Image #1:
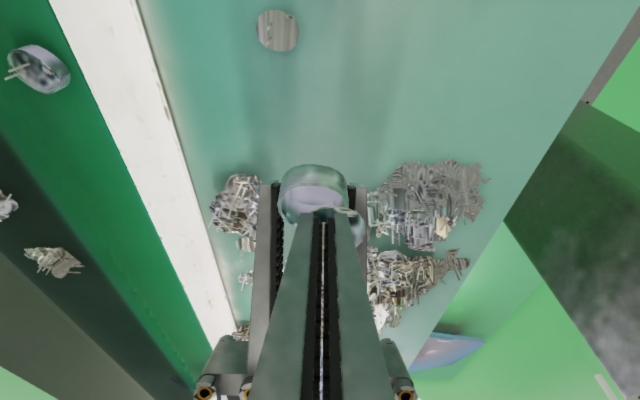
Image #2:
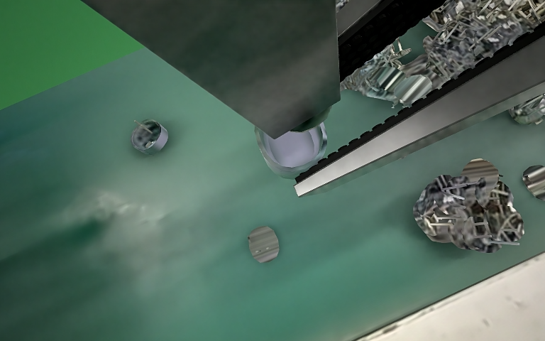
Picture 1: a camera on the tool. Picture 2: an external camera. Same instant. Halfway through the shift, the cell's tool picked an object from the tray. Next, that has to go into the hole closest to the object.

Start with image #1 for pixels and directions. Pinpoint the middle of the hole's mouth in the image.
x=312, y=207
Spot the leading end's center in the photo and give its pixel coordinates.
x=333, y=229
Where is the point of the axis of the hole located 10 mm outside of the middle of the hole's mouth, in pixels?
x=312, y=226
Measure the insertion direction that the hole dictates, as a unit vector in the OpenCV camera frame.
[0.00, -0.65, 0.76]
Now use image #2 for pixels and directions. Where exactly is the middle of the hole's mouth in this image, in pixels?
x=290, y=132
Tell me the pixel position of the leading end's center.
x=297, y=97
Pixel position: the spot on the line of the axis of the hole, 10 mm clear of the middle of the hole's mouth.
x=289, y=119
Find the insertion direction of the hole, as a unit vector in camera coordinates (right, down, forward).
[0.09, 0.26, 0.96]
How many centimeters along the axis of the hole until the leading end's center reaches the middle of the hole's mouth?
0.5 cm
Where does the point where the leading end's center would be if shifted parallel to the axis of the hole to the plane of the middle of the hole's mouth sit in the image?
x=297, y=104
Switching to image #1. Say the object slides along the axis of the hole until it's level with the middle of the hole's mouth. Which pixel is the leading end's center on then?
x=332, y=220
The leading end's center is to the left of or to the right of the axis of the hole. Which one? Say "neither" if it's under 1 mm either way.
Right
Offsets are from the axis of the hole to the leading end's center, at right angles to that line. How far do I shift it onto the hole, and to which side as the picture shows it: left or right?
8 mm to the left
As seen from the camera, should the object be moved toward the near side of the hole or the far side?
near
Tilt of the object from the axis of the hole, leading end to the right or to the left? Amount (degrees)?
1 degree right
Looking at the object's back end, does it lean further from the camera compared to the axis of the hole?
No
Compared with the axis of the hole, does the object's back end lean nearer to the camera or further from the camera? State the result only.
Nearer
